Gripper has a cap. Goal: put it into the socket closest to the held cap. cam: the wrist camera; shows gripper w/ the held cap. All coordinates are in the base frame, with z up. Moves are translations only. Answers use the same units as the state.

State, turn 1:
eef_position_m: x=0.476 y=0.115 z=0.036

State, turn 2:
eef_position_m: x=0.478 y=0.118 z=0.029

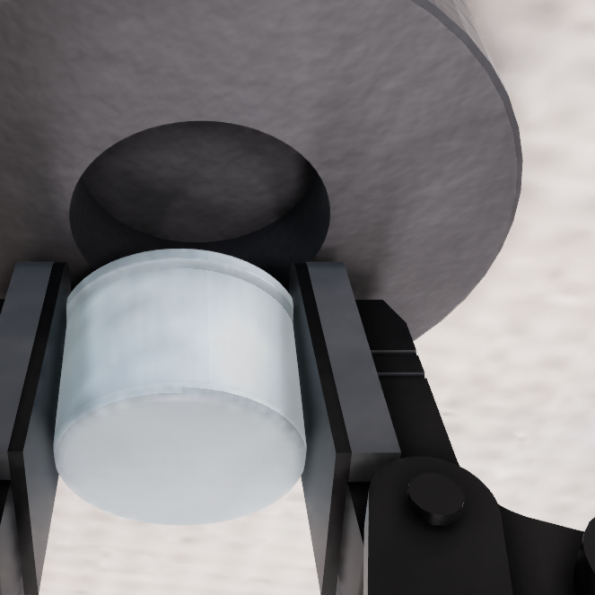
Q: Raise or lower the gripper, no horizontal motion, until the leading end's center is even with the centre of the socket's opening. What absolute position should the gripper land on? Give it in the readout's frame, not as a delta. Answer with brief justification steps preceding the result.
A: Now at x=0.478 y=0.118 z=0.029
Move by x=0.000 y=0.000 z=-0.005
x: 0.478 + 0.000 = 0.478
y: 0.118 + 0.000 = 0.118
z: 0.029 - 0.005 = 0.024
Answer: x=0.478 y=0.118 z=0.024
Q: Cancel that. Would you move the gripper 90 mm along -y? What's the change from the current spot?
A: x=0.000 y=-0.090 z=0.000
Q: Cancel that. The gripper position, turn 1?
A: x=0.476 y=0.115 z=0.036
